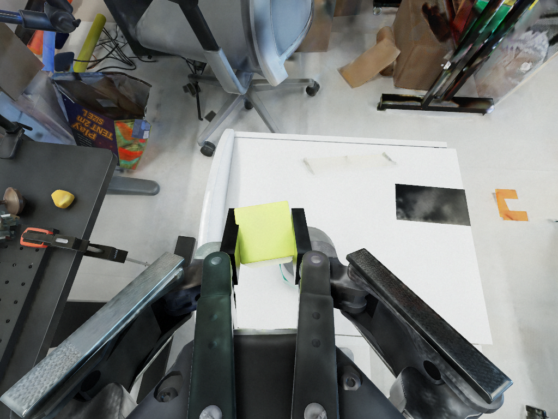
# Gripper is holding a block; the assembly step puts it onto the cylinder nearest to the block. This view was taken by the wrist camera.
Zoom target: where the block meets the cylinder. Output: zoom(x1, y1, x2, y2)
zoom(170, 160, 400, 390)
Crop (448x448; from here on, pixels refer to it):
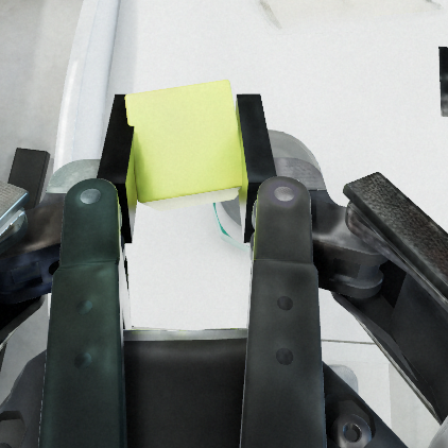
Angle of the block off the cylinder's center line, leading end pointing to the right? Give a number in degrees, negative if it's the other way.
-1
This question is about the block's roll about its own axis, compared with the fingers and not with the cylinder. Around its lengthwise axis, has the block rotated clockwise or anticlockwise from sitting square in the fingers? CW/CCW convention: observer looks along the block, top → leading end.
anticlockwise
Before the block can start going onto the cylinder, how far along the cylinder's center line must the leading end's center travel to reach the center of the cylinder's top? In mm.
Hard to tell when looking along the axis: probably 10 to 32 mm. A look from the side would help.
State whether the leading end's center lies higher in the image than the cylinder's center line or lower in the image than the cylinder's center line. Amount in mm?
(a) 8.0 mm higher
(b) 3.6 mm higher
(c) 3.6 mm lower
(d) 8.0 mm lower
b
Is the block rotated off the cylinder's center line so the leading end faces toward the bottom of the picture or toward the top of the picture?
up
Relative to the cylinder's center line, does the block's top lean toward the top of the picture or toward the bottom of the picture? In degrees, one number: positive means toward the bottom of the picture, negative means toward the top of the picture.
5
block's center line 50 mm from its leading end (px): (186, 144)
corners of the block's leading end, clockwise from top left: (147, 134), (222, 122), (235, 199), (157, 211)
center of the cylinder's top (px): (268, 183)
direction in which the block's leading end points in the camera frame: [-0.01, 0.25, 0.97]
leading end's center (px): (190, 166)
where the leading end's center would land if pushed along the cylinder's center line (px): (192, 174)
